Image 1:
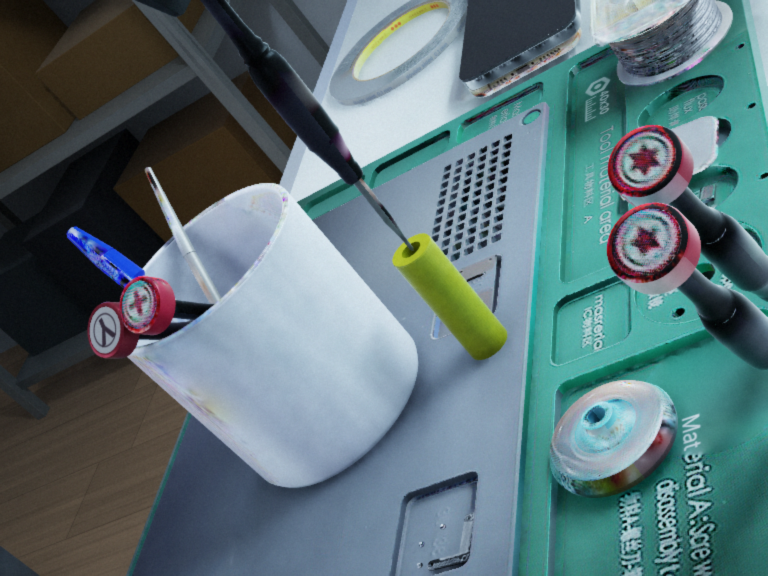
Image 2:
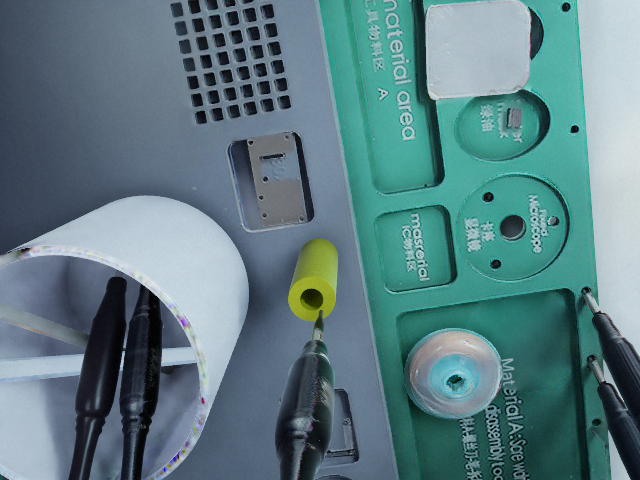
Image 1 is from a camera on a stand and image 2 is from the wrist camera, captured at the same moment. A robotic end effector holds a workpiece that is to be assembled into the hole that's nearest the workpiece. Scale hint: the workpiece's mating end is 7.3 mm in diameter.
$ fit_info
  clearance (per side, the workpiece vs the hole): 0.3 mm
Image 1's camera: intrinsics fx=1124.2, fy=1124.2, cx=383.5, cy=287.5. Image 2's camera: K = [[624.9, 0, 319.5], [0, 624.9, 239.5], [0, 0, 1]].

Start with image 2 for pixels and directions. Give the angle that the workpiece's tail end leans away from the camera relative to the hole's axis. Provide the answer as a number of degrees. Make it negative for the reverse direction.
-2.0

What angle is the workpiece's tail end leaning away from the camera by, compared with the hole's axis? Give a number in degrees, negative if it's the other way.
-2.0

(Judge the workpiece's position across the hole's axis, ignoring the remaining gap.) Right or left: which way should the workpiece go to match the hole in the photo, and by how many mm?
Left, 3.8 mm

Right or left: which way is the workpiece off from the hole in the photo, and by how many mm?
Right, 3.8 mm

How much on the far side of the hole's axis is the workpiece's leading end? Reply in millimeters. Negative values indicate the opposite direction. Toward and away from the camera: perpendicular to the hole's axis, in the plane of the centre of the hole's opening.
2.9

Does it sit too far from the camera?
Yes.

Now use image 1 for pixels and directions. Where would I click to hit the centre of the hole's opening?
(410, 249)

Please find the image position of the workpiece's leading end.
(413, 250)

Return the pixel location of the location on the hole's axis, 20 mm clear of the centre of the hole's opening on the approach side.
(377, 210)

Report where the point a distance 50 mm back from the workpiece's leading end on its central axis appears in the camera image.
(328, 143)

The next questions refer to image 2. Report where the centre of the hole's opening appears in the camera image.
(311, 299)

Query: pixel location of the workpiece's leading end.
(321, 310)

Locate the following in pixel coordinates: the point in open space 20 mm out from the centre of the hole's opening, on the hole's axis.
(308, 321)

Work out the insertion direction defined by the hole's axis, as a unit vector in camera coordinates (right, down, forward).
[0.04, -0.25, 0.97]

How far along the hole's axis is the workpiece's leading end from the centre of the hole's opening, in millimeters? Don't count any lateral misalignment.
1.5 mm

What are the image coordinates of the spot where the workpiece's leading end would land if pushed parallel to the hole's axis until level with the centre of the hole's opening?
(321, 308)

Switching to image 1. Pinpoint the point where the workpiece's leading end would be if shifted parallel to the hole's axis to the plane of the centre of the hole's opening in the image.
(415, 253)
